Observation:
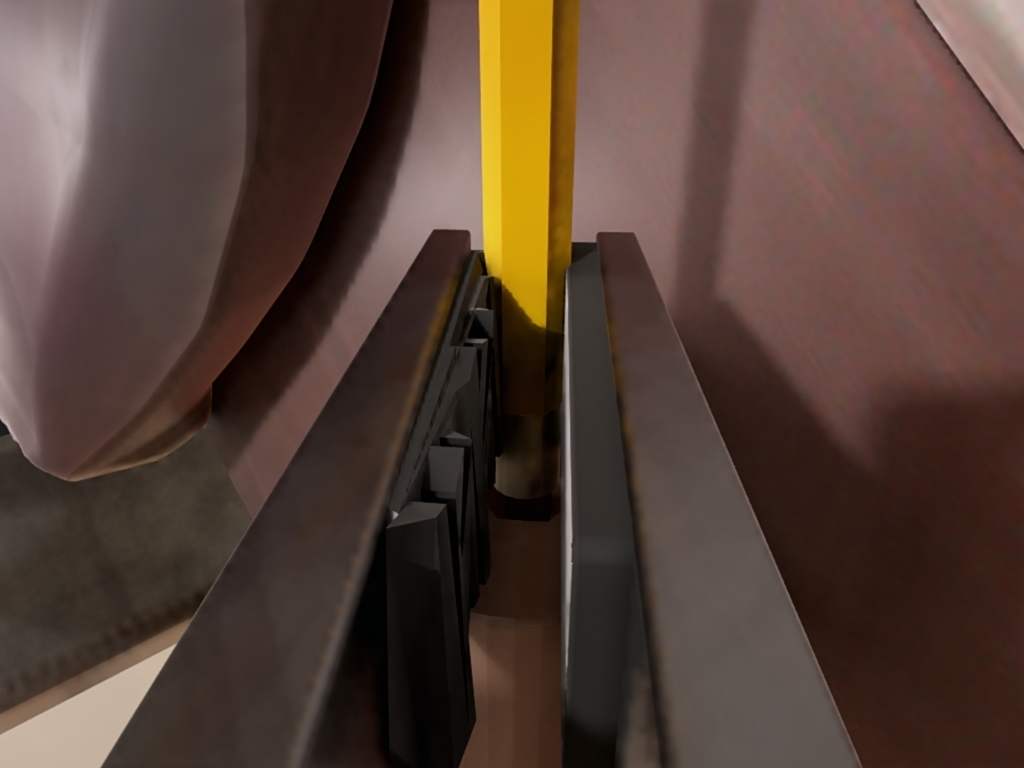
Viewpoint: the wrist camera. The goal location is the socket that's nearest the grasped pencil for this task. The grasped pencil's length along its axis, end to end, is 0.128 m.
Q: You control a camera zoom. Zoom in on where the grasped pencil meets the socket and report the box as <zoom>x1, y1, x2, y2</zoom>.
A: <zoom>370, 250, 710, 590</zoom>
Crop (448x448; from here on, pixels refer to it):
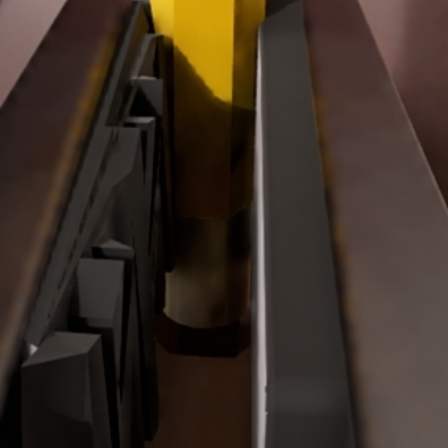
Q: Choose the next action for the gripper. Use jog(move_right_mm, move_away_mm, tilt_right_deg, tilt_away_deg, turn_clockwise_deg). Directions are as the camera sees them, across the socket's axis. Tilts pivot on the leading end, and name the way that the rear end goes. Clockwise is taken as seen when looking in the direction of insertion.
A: jog(0.1, 0.1, 1, 0, 0)
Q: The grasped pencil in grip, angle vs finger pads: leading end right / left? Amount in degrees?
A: 0°
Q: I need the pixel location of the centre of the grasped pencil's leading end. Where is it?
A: (204, 301)
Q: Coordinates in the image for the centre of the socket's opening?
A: (206, 320)
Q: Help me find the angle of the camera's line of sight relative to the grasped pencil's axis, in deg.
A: 54°
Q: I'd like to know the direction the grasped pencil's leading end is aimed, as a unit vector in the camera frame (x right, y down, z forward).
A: [0.00, 0.87, 0.49]
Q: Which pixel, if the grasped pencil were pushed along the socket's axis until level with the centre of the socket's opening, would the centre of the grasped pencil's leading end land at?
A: (204, 321)
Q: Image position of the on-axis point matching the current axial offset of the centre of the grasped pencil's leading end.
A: (206, 301)
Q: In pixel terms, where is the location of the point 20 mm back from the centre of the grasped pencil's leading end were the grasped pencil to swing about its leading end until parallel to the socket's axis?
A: (210, 73)
